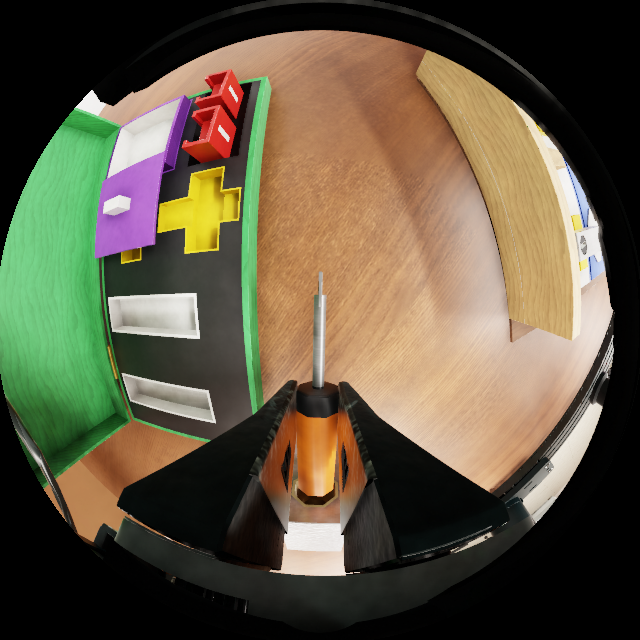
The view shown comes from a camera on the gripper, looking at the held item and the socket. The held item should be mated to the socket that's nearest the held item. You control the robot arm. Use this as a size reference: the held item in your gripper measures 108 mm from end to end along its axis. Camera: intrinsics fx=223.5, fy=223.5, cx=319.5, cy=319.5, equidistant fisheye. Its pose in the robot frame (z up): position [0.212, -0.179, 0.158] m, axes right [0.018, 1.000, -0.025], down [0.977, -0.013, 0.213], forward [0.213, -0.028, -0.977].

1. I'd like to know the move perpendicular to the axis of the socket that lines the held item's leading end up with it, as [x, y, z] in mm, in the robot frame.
[0.0, -0.4, 0.9]
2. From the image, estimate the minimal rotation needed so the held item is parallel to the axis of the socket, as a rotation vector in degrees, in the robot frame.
[0, 8, 0]
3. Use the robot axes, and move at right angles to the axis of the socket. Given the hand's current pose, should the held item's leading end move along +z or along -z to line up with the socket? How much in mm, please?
+z, 0.9 mm
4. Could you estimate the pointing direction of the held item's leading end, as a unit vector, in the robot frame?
[0.99, -0.04, 0.14]
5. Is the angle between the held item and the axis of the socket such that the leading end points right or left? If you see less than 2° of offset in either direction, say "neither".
neither
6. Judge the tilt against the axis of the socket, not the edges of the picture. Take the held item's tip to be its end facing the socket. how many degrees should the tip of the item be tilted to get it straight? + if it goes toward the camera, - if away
-8°
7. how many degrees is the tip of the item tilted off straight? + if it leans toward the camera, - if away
+8°
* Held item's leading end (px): (315, 485)
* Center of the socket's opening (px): (315, 489)
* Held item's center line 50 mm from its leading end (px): (317, 408)
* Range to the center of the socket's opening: 13.3 cm
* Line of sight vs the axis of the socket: 34°
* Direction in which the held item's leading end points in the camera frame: [-0.02, 1.00, 0.07]
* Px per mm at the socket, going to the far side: 1.4
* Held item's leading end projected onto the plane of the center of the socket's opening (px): (315, 487)
